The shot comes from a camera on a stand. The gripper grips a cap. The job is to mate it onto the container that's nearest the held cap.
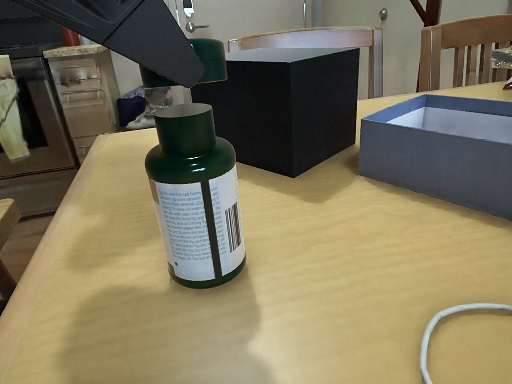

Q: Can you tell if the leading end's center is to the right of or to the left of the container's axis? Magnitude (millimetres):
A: 3.7 mm right
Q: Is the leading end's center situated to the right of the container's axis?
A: Yes
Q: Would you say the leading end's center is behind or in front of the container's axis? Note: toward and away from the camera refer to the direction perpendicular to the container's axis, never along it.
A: In front
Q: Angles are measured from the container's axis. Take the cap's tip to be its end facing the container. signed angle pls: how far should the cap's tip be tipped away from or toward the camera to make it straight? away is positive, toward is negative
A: +7.9°
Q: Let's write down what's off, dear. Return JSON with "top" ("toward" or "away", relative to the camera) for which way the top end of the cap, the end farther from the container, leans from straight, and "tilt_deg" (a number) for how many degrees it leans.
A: {"top": "away", "tilt_deg": 7.9}
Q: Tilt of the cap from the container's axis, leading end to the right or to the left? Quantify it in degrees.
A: 0.3 degrees right
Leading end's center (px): (186,84)
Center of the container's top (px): (183,109)
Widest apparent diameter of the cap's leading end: 84 px
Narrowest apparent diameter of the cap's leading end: 1 px
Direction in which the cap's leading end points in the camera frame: [0.10, 0.94, 0.32]
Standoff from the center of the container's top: 15.0 mm
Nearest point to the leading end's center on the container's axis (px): (178,80)
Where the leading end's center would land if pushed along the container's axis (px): (191,115)
